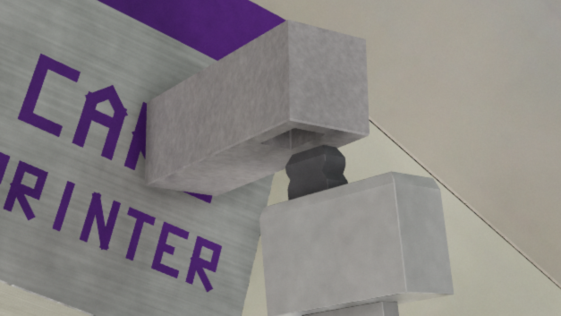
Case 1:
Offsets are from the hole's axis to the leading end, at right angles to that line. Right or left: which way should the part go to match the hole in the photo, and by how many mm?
Left, 5 mm

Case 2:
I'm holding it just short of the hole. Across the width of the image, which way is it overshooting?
To the right.

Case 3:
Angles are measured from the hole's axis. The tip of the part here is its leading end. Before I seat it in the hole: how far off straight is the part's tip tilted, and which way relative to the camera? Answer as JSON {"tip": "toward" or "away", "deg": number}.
{"tip": "toward", "deg": 2}

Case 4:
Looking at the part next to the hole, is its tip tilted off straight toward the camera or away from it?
Its tip is tilted off toward the camera.

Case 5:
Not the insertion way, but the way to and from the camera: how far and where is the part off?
2 mm too close to the camera

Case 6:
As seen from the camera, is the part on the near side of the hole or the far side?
near

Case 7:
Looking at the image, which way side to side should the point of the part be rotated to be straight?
Right

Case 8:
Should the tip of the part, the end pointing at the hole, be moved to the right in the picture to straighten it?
Yes
